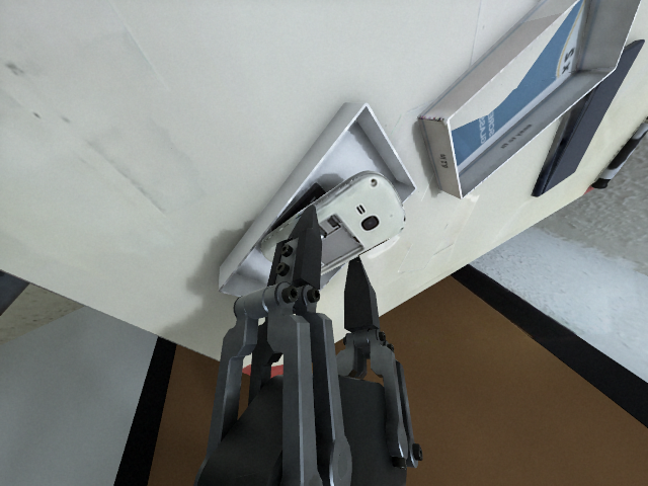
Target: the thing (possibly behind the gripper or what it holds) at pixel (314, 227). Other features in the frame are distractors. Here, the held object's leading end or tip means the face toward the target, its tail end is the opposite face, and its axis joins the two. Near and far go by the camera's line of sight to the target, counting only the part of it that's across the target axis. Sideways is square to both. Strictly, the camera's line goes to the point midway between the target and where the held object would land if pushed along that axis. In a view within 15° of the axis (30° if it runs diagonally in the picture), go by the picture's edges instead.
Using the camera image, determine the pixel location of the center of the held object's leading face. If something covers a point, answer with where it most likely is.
(331, 228)
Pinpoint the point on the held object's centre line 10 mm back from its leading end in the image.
(333, 237)
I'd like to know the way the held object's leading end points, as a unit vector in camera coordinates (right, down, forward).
[-0.14, -0.69, 0.71]
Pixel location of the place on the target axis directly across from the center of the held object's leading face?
(322, 238)
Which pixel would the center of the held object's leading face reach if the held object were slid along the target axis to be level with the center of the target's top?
(322, 218)
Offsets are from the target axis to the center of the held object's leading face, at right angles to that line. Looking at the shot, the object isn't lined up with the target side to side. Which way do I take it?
Left
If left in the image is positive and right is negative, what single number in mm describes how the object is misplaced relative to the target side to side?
-10.0 mm
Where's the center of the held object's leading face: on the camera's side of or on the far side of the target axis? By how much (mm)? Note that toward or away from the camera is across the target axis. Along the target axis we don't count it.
Camera's side, 2.6 mm
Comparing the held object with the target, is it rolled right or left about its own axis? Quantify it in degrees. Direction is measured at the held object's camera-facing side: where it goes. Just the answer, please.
0°
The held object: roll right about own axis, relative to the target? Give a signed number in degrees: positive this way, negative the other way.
0
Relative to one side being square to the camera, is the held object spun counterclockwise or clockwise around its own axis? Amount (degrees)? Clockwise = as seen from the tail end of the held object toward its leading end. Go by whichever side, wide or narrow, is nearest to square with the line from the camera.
Counterclockwise, 22°
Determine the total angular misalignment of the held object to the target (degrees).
16°
